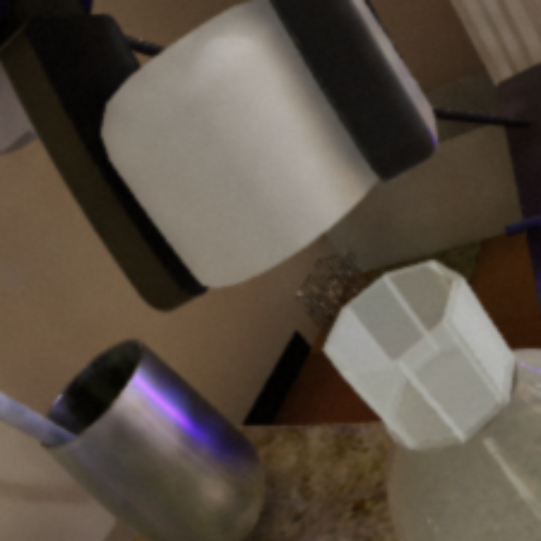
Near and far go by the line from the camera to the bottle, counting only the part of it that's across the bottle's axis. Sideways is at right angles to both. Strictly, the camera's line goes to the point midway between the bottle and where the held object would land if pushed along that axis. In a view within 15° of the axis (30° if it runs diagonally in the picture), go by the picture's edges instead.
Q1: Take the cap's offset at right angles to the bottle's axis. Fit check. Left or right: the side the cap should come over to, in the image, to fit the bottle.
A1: Right
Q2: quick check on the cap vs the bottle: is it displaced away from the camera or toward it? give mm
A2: toward the camera, 4.1 mm
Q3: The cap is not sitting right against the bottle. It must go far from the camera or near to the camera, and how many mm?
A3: Far from the camera, by 4.1 mm.
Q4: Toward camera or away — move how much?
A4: 4.1 mm away from the camera.
